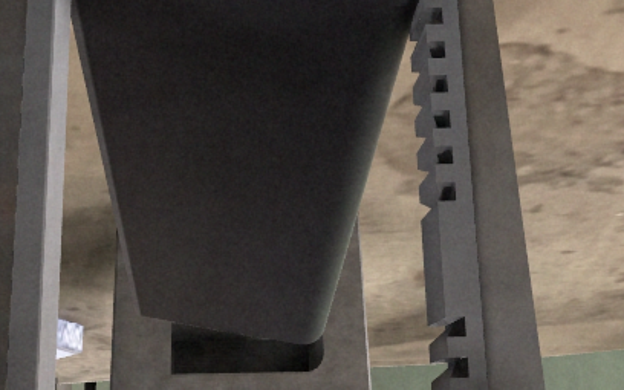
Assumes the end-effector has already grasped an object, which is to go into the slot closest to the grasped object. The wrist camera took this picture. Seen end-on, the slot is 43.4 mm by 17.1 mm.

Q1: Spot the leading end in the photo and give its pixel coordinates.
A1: [235, 297]

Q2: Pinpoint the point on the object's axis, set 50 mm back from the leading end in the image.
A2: [239, 217]

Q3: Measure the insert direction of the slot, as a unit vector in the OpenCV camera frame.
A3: [-0.16, 0.51, 0.84]

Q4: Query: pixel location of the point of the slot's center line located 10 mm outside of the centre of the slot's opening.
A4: [251, 332]

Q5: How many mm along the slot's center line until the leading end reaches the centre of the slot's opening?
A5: 70.9 mm

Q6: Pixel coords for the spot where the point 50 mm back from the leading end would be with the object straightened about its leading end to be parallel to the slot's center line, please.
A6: [259, 216]

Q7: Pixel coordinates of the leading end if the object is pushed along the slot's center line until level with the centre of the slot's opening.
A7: [213, 375]

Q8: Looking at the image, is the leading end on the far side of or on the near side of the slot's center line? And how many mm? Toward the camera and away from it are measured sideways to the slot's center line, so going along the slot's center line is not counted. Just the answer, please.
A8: near side, 11.7 mm

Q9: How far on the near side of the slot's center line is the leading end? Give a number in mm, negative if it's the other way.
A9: +11.7

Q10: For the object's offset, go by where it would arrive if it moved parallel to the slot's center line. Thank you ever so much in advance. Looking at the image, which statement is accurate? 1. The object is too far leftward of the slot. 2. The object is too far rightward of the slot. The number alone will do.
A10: 1

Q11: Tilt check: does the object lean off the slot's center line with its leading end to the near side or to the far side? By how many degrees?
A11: far side, 2 degrees

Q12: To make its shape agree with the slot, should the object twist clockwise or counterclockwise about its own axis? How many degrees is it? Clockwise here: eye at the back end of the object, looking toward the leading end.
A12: counterclockwise, 12 degrees

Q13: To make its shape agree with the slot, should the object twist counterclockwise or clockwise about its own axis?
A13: counterclockwise
